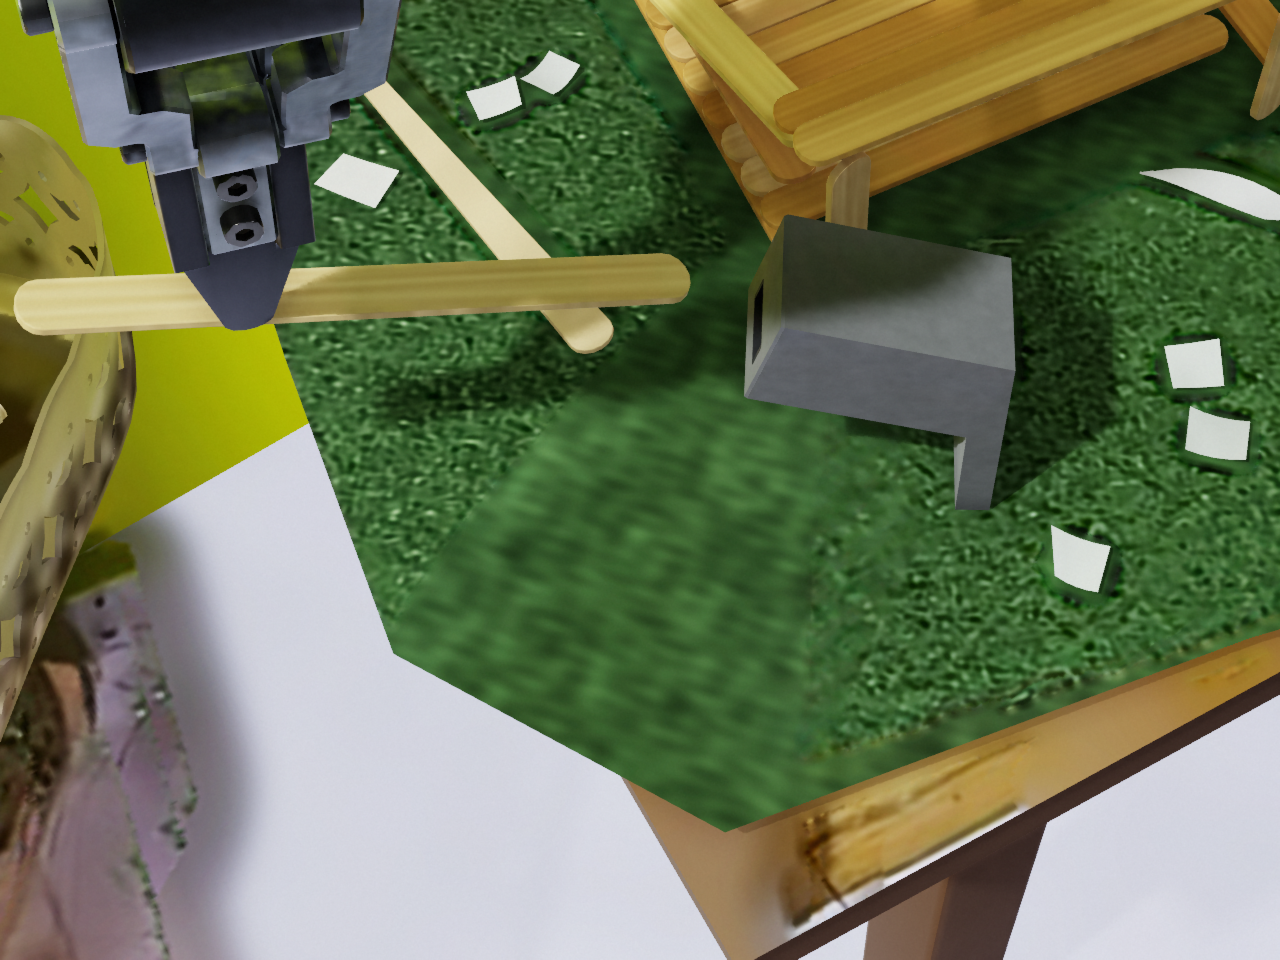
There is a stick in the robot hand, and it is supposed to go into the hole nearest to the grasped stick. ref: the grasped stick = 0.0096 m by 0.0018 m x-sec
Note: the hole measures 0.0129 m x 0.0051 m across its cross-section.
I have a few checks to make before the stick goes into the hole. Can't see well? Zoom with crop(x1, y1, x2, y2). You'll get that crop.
crop(470, 110, 850, 490)
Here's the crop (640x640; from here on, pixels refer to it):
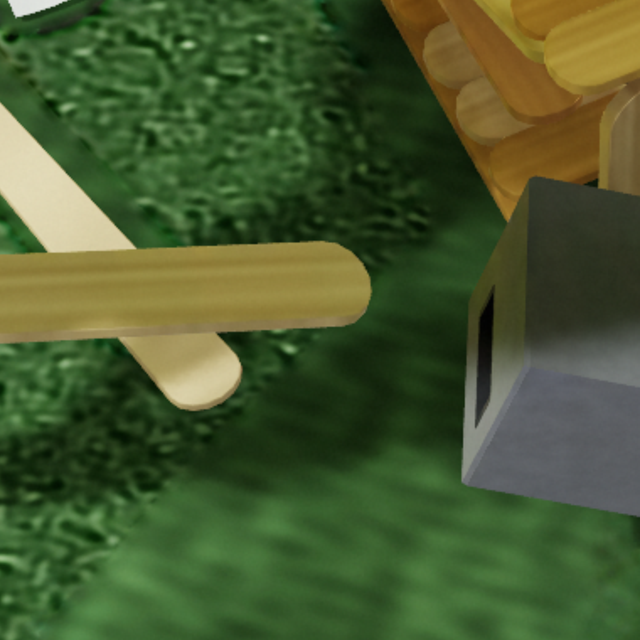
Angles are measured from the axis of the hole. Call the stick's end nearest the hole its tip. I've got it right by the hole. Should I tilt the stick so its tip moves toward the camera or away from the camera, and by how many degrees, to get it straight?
Tip toward the camera, 12°
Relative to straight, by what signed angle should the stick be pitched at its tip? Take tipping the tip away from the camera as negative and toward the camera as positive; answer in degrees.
+12°
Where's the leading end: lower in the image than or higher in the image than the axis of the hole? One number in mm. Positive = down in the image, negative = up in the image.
-5.2
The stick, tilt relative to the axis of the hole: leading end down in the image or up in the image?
up
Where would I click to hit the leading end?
[367, 281]
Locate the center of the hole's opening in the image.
[484, 356]
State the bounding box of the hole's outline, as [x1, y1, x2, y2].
[475, 290, 493, 422]
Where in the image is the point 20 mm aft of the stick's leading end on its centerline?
[179, 290]
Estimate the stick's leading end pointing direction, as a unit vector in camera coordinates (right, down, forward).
[0.94, -0.08, 0.34]
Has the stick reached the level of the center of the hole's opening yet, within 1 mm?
no
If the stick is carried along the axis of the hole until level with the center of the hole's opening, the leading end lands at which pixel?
[494, 305]
